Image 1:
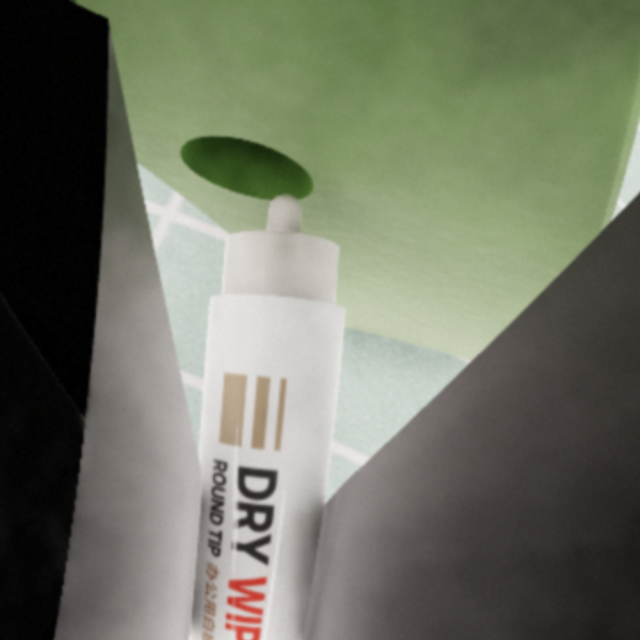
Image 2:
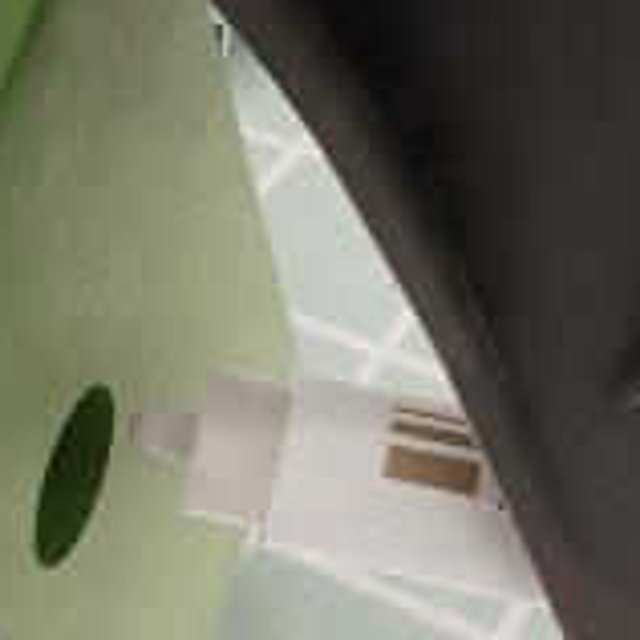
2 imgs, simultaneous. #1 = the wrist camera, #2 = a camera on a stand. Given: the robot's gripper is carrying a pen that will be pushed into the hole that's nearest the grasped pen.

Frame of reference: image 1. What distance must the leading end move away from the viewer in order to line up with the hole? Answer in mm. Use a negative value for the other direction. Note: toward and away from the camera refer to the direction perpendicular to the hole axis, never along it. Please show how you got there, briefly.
Image 1: leading end at [286, 194], hole at [246, 170]
Image 2: leading end at [129, 424], hole at [75, 476]
Let g be the gap along the axis, d the offset away from image 1's camera, and s the offset to the right in image 1
s ≈ 5.4 mm
In image 1 it looks 1.3 mm out along the axis: 0.91 g + 0.41 d - 0.02 s = 1.3
In image 2 it looks -5.8 mm across the axis (down is positive): 0.7 d - 0.71 s = -5.8
Solving: g = 2.8 mm, d = -2.8 mm
=> 2.8
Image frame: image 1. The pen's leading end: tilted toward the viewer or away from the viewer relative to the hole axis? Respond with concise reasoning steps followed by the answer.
If it were straight, the pen would be seen about 67° from end-on
It's seen about 73° from end-on
Its tail end leans 73 - 67 = 6° away from the viewer, so its leading end points toward the viewer
=> toward
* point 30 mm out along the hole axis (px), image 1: [173, 400]
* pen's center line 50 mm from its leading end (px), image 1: [251, 597]
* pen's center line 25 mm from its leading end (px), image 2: [412, 484]
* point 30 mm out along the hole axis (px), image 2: [412, 583]
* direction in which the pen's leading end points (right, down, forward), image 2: [-0.97, -0.20, 0.11]
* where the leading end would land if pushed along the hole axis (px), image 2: [101, 415]
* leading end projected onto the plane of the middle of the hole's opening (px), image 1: [292, 175]
